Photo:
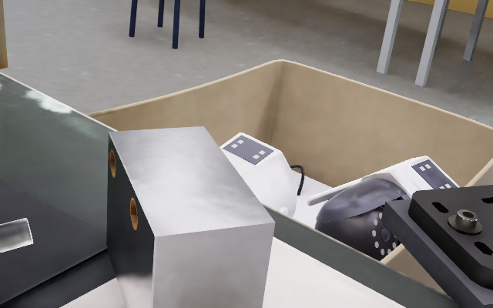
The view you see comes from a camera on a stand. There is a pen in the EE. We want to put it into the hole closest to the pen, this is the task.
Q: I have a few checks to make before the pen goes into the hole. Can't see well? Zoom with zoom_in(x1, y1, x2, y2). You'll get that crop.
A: zoom_in(10, 128, 190, 308)
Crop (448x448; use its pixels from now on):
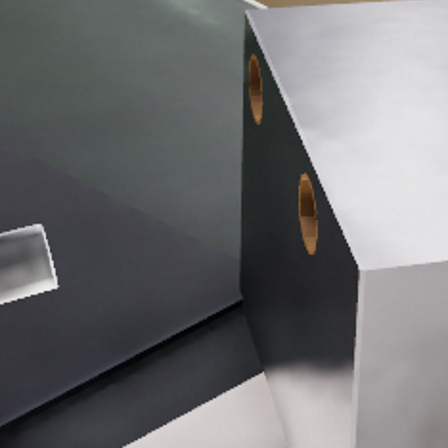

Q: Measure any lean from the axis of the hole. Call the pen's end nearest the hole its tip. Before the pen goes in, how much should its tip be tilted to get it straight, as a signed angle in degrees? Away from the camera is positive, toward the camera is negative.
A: +5.7°

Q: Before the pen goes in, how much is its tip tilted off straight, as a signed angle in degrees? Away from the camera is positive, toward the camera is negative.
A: -5.7°

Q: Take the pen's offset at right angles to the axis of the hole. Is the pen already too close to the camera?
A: No

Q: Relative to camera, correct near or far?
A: Near

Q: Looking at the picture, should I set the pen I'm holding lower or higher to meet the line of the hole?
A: higher

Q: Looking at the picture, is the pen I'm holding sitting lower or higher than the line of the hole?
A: lower

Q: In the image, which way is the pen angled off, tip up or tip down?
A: Tip up

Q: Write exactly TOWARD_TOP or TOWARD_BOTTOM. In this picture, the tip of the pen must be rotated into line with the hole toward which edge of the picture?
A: TOWARD_BOTTOM
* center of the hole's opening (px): x=307, y=214
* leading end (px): x=49, y=255
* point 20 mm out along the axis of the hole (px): x=166, y=228
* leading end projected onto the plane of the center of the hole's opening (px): x=300, y=228
